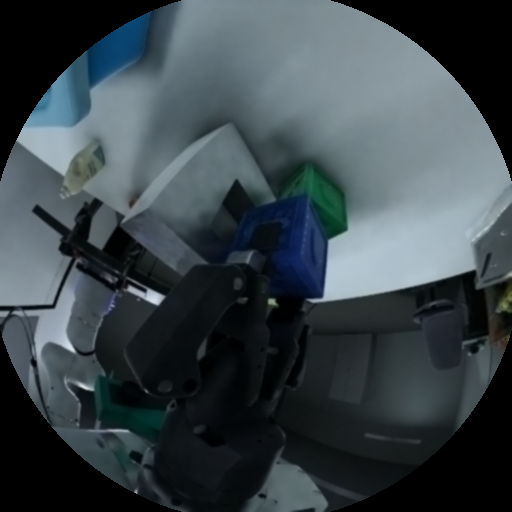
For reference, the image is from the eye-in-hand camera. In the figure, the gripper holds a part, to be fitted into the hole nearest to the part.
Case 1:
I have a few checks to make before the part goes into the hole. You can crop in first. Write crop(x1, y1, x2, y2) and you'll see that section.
crop(120, 50, 400, 330)
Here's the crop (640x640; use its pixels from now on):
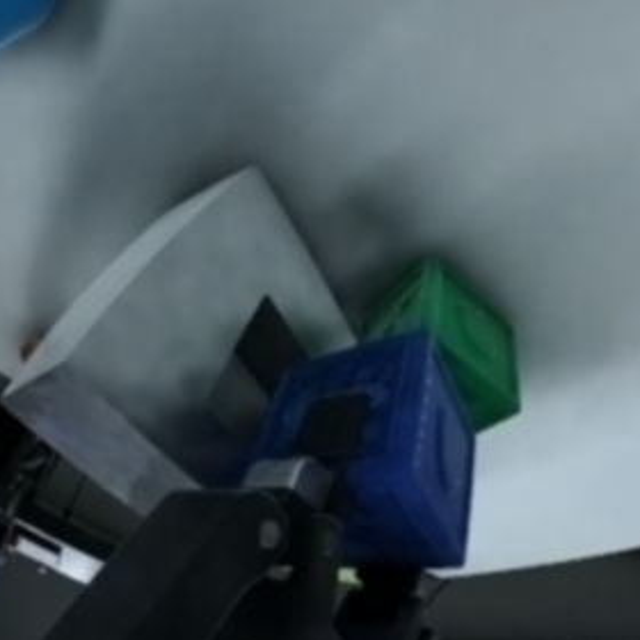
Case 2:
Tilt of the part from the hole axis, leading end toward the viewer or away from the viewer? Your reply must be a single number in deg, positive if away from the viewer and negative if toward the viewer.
4
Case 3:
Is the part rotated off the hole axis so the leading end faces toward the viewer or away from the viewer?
away
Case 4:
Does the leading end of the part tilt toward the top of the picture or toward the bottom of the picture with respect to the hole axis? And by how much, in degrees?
down, 4 degrees
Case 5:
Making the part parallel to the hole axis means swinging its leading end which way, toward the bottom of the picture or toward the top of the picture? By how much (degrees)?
up, 4 degrees
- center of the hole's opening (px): (280, 395)
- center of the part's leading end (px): (305, 470)
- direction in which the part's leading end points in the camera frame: [-0.81, 0.09, 0.58]
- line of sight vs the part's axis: 54 degrees
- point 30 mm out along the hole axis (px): (356, 384)
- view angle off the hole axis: 56 degrees
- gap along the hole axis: 7.0 mm
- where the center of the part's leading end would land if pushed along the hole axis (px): (289, 470)
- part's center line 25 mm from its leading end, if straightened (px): (370, 468)
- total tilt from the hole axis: 6 degrees
